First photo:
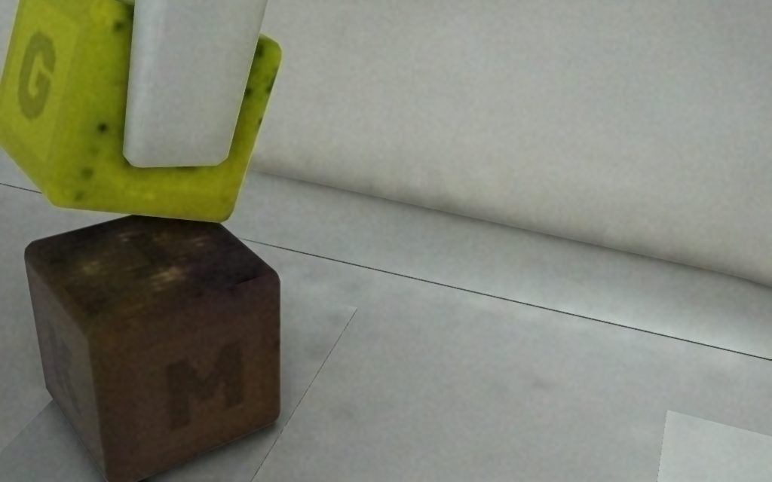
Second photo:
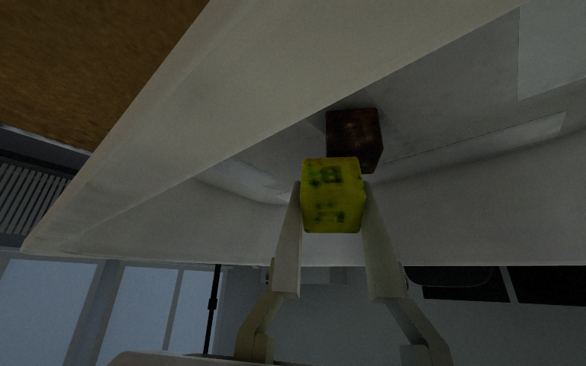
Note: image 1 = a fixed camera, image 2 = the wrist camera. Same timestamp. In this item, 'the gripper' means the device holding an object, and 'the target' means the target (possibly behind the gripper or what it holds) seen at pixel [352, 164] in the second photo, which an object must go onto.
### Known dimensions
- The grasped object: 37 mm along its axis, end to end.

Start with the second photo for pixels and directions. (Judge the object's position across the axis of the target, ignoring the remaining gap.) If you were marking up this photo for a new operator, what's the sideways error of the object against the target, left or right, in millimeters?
Left, 16.4 mm
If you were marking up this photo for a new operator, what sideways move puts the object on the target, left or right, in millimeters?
Right, 16.4 mm
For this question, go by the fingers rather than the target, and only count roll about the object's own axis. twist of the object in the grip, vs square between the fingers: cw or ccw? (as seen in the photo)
ccw
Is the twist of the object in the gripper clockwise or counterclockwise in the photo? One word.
counterclockwise
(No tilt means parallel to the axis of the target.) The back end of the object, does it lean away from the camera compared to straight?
No
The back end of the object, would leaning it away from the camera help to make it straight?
Yes
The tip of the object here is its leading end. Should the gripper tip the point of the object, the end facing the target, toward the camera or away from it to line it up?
Toward the camera
